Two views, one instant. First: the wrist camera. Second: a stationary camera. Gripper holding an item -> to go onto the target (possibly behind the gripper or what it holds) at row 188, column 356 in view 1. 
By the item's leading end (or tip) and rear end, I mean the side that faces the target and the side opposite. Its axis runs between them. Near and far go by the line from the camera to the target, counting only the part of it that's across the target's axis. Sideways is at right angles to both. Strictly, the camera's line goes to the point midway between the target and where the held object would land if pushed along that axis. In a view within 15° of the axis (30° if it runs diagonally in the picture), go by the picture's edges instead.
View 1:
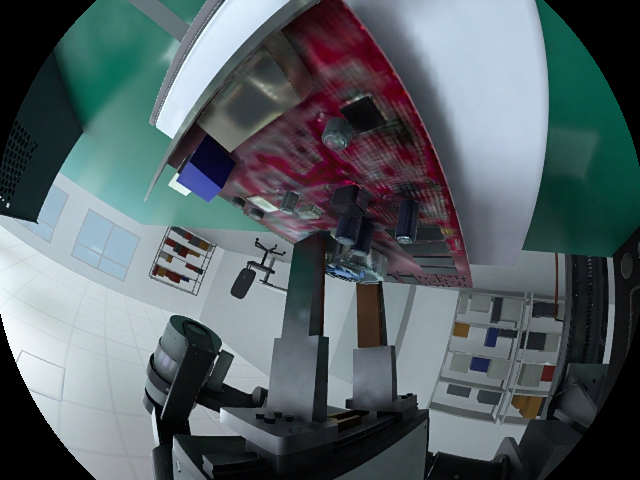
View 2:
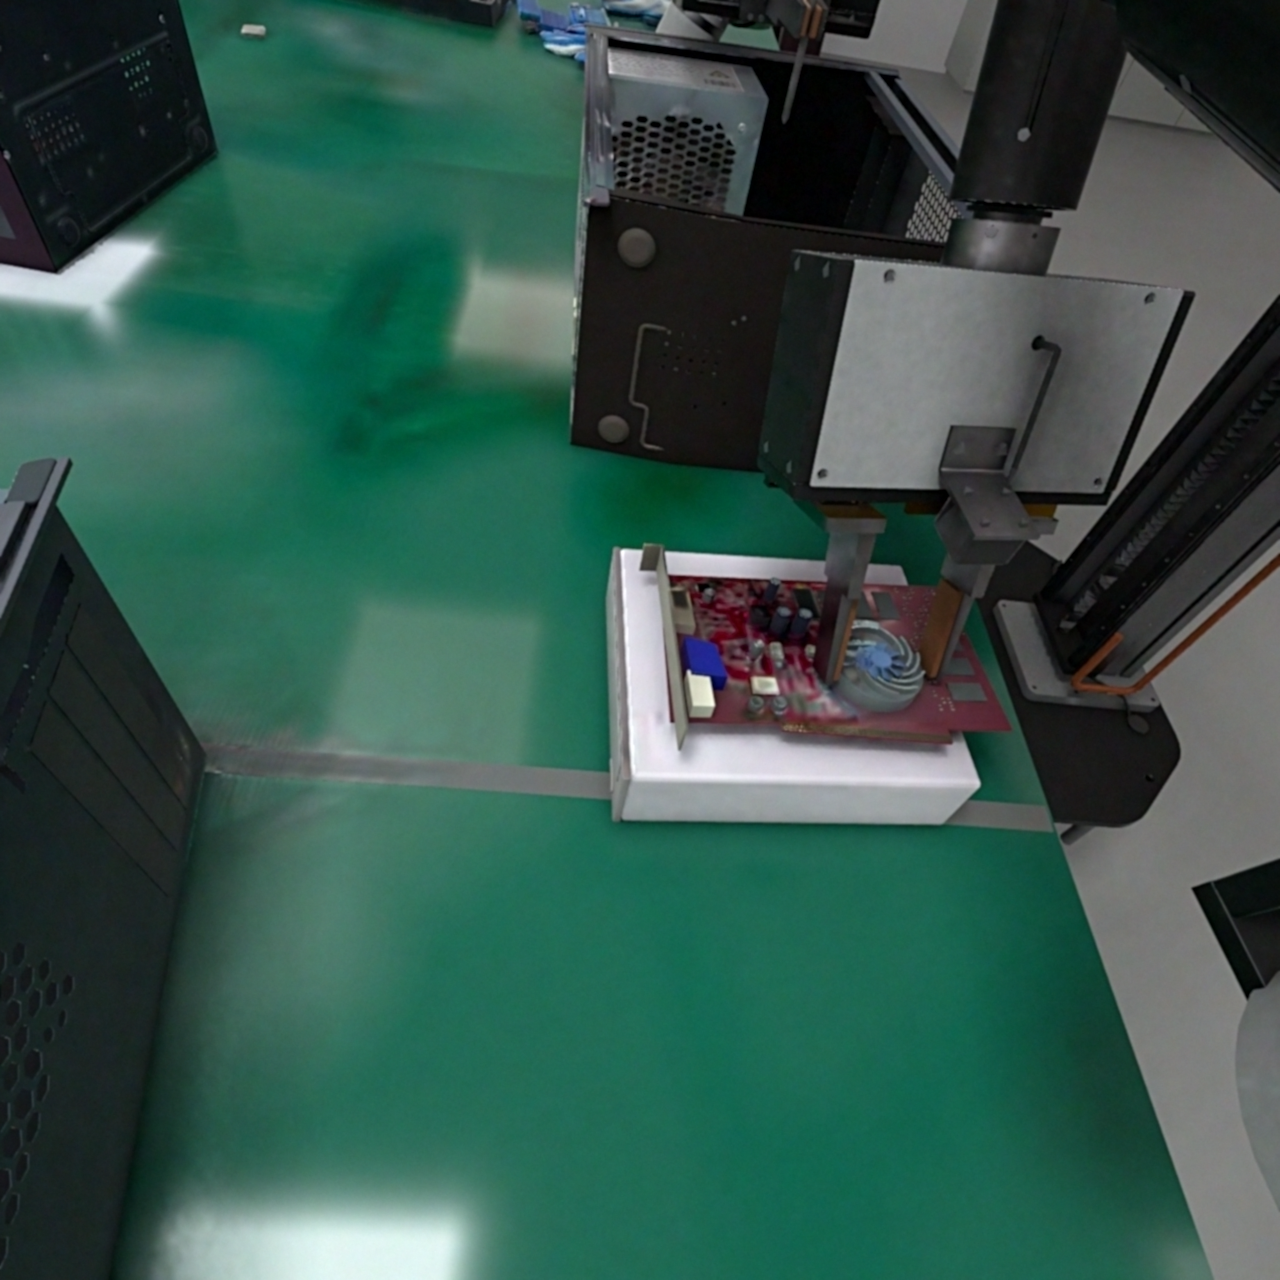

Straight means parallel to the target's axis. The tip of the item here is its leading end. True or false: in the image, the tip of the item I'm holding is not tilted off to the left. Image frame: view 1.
False
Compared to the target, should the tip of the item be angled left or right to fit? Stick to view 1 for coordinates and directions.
Right.
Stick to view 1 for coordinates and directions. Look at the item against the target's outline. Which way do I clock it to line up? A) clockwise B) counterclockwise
A
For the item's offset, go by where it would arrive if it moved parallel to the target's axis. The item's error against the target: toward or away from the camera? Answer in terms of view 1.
Away
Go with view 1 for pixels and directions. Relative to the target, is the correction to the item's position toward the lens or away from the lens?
Toward the lens
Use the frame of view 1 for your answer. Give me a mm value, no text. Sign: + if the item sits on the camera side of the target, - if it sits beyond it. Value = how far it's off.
-17
